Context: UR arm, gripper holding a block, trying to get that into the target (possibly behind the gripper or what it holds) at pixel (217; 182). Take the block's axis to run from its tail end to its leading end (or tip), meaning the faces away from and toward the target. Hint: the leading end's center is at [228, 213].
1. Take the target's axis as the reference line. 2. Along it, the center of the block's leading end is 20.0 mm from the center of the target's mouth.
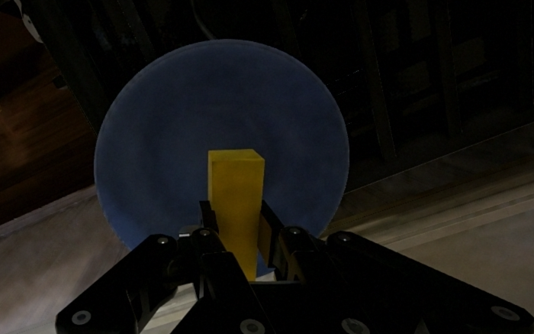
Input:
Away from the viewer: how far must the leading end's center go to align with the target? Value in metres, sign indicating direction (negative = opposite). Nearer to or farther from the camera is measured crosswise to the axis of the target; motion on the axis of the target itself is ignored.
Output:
-0.0149

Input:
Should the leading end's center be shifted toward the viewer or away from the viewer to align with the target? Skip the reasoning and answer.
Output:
toward
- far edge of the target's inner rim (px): [245, 278]
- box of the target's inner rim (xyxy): [97, 44, 345, 281]
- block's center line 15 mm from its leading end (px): [231, 223]
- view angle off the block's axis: 25°
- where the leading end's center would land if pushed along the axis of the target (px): [224, 201]
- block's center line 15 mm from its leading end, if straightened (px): [231, 224]
